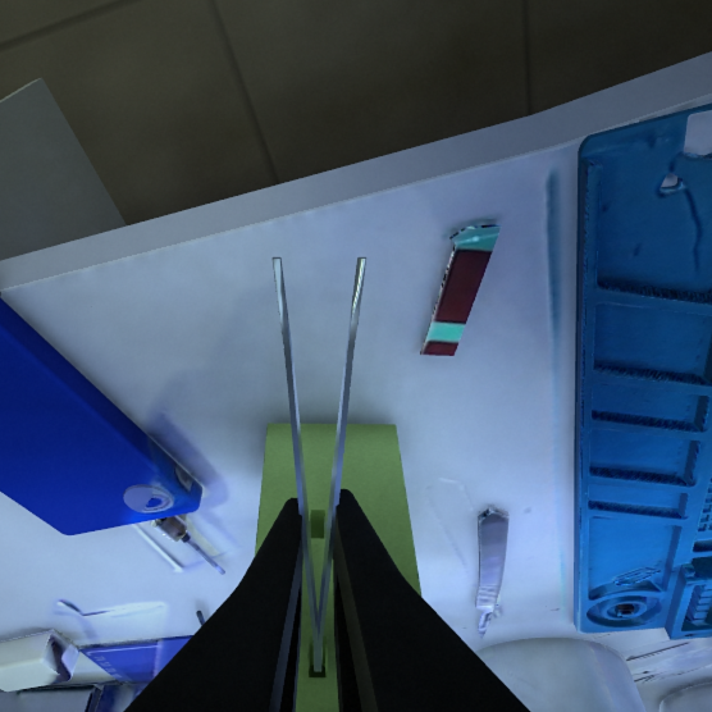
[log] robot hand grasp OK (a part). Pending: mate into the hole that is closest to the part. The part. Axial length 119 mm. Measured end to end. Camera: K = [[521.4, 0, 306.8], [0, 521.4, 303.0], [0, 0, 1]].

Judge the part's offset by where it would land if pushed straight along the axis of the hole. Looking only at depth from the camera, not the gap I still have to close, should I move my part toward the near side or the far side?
Toward the far side.
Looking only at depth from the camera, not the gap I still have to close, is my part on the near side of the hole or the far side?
It's on the near side.
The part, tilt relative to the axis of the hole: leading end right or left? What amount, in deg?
Right, 1°
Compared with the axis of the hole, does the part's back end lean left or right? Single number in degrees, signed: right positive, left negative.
-1
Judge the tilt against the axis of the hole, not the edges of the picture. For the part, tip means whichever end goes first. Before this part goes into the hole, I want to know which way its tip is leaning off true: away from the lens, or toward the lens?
Toward the lens
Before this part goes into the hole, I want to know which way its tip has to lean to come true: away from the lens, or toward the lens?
Away from the lens
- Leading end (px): (317, 661)
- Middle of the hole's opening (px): (317, 656)
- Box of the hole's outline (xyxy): [307, 635, 328, 677]
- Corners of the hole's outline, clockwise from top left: (308, 635), (327, 635), (328, 677), (307, 677)
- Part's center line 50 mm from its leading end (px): (317, 550)
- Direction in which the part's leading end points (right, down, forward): [0.01, 0.84, 0.54]
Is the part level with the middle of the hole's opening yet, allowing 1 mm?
Yes
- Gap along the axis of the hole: 1 mm
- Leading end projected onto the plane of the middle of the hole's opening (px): (317, 662)
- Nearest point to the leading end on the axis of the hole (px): (317, 654)
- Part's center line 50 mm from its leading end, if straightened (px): (319, 570)
